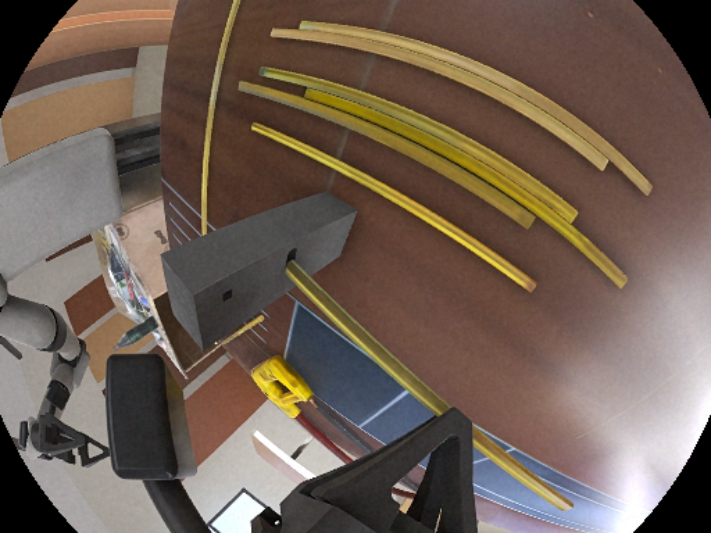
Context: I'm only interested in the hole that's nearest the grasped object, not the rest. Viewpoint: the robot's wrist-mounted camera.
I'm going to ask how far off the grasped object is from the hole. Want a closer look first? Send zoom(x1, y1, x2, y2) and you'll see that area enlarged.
zoom(240, 220, 380, 360)
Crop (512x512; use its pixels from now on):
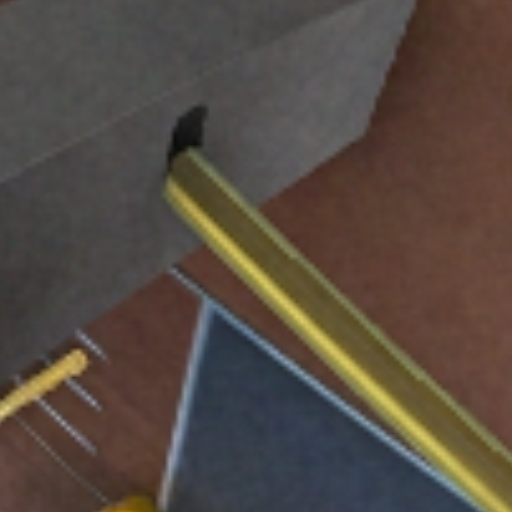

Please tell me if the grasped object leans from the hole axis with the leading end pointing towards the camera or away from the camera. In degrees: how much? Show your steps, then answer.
If it were straight, the grasped object would be seen about 65° from end-on
It's seen about 64° from end-on
Its back end leans 65 - 64 = 1° towards the camera, so its leading end points away from the camera
So: 1° away

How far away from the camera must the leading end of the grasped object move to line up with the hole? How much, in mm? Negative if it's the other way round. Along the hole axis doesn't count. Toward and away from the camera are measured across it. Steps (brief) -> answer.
Leading end at x=178, y=173, hole at x=185, y=142
Gap along the axis ≈ 1.3 mm
Pushed straight in, it lands at x=172, y=169
Its miss has a component of 5.6 px away from the camera
Scale that way ≈ 2.88 px/mm
Offset = 5.6 / 2.88 = 1.9 mm
So: -1.9

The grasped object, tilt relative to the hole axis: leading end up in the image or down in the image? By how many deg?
7° up
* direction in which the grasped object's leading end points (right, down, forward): [-0.72, -0.64, 0.27]
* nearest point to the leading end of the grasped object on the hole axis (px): x=192, y=146
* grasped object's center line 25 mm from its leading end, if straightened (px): x=305, y=270
